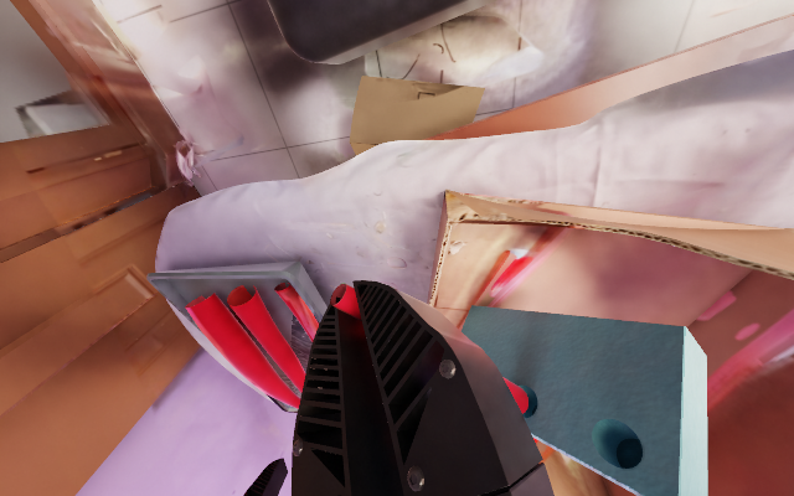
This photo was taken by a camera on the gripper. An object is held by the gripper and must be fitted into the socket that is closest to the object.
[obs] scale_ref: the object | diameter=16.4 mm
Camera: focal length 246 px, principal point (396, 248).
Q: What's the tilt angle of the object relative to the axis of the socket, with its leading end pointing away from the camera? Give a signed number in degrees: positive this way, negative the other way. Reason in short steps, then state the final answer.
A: Leading end at (514, 400)
50 mm back along its center line: (469, 372)
If it were straight, that would be at (462, 363)
The difference has a component of 10.1 px towards the camera
At about 1.49 px/mm, that's 10.1 / 1.49 = 6.8 mm
Its rear end leans asin(6.8 / 50) = 8° that way, so its leading end points away from the camera
=> +8
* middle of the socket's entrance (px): (522, 401)
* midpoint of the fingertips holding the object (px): (369, 299)
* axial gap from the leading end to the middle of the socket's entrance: 3.9 mm
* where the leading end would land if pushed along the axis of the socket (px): (518, 402)
